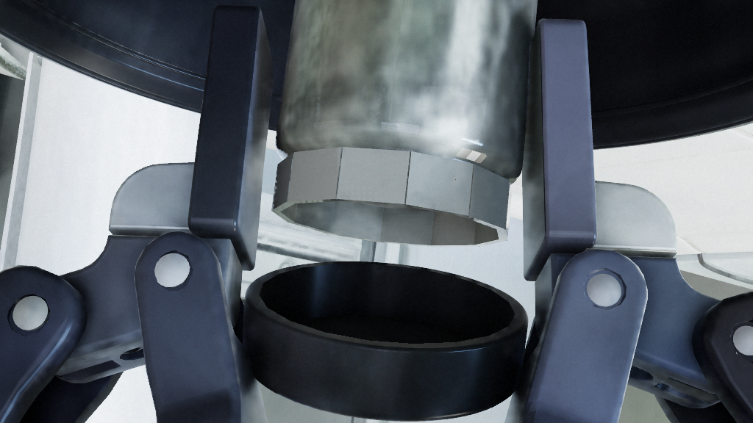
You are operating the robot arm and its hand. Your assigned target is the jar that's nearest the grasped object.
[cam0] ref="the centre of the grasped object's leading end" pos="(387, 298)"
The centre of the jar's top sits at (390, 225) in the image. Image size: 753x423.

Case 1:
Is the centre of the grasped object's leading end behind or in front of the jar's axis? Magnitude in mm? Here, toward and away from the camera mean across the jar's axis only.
In front, 1.9 mm

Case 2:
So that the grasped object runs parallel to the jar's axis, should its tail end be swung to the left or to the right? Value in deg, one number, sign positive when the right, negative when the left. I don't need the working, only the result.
-1

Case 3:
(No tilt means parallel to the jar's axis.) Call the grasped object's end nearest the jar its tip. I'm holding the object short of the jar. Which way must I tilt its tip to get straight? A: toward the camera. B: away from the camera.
B

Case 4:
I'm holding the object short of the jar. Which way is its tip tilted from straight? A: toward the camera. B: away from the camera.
A

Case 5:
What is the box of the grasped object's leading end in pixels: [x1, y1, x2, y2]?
[245, 260, 528, 349]

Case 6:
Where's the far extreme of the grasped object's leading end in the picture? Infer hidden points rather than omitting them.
(389, 262)

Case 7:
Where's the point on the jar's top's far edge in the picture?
(388, 243)

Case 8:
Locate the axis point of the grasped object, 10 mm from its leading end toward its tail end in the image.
(381, 357)

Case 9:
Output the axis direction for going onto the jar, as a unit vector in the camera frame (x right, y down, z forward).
[0.11, -0.98, 0.18]

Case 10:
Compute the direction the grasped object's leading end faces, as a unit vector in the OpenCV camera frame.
[0.08, -0.98, -0.20]

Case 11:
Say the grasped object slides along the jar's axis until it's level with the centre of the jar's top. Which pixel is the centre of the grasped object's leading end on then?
(395, 224)

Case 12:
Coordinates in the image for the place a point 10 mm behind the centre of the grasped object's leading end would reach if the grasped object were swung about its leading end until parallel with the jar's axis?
(379, 361)

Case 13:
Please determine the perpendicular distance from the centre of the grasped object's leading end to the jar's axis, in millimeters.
2.1 mm
